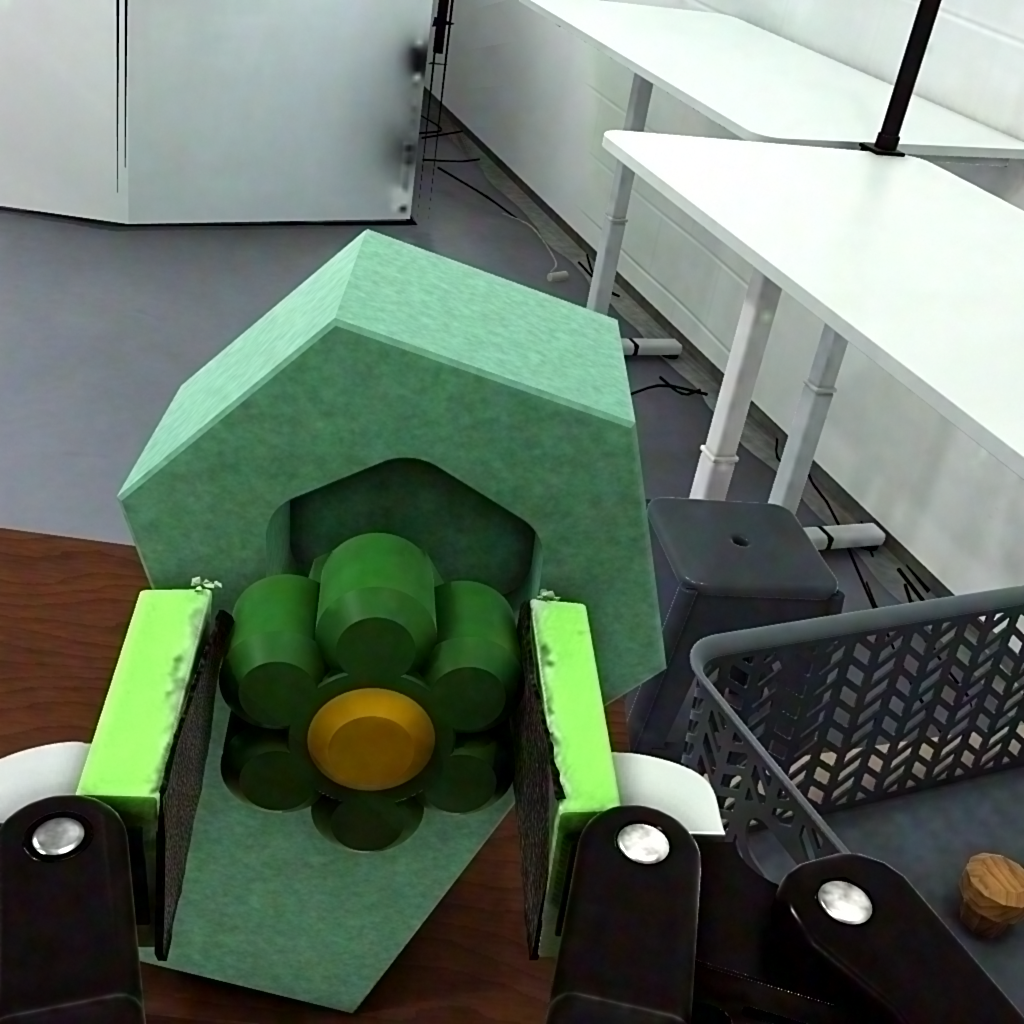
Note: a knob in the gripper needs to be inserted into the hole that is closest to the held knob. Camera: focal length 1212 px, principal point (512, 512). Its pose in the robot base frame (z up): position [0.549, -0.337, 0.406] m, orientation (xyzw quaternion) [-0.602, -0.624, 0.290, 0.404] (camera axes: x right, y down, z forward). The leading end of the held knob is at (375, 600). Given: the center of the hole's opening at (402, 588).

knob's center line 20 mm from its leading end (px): (373, 682)
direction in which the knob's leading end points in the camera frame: [-0.09, -0.45, 0.89]
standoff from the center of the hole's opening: 2.8 mm
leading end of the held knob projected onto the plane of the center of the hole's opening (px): (377, 589)
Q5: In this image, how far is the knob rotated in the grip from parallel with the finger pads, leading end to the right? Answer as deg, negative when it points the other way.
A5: 0
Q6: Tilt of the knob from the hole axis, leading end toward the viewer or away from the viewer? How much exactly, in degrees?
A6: away, 5°
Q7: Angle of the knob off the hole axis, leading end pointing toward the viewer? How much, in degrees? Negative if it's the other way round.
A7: -5
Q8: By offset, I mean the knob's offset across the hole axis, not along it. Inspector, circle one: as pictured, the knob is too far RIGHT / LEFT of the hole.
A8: Left
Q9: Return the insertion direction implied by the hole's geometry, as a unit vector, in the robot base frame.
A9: [-1.00, 0.06, 0.00]
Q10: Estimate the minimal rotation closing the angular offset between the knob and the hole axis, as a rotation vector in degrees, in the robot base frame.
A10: [0, 4, -5]
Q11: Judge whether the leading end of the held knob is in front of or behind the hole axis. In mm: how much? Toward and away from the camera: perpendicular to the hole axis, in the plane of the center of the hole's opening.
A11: behind, 0.9 mm
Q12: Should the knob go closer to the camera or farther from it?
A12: Closer
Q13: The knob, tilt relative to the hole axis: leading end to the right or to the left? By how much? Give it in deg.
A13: left, 5°
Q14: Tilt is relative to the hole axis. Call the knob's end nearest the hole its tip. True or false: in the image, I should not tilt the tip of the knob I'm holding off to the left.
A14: True
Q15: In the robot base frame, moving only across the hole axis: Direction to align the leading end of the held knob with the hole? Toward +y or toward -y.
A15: +y
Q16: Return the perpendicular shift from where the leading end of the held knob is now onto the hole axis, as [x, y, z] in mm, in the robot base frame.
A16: [0.2, 3.6, 0.8]
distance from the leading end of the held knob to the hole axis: 3.7 mm
